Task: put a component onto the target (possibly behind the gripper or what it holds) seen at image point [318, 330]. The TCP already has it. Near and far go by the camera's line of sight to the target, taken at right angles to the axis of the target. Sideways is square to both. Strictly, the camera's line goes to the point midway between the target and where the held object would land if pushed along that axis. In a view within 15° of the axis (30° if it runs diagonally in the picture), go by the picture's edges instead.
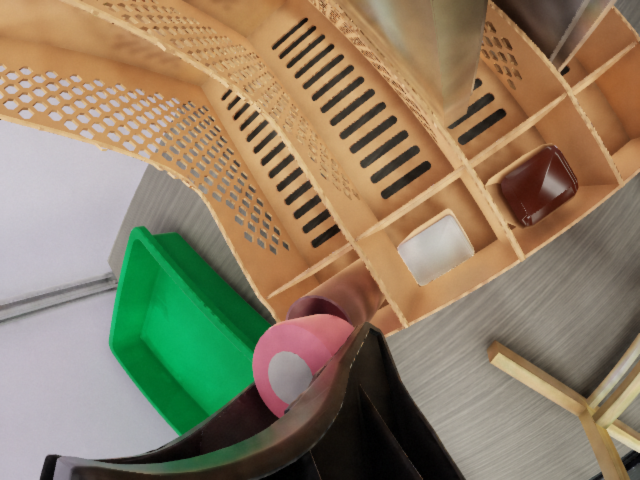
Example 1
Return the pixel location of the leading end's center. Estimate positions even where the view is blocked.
(325, 363)
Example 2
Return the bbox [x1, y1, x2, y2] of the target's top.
[285, 295, 354, 363]
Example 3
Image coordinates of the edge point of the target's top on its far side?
(298, 352)
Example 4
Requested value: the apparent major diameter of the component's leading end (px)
99 px
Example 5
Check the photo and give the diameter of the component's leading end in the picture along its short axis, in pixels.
82 px
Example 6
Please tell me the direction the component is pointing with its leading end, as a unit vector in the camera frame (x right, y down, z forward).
[0.55, 0.08, 0.83]
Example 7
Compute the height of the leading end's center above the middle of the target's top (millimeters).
32.8 mm
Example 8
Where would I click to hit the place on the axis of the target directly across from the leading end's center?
(289, 357)
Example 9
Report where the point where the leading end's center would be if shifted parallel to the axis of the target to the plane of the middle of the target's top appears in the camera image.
(349, 333)
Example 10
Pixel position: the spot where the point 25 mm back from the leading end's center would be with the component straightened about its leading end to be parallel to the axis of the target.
(300, 394)
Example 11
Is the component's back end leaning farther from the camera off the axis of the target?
no
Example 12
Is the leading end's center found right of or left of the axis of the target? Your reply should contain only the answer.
right
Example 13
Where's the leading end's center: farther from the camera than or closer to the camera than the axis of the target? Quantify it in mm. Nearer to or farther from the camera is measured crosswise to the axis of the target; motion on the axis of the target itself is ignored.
closer, 11.9 mm
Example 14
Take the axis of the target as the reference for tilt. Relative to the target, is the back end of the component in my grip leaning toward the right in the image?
No
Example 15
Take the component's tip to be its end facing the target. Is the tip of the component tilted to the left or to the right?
The tip is tilted to the right.
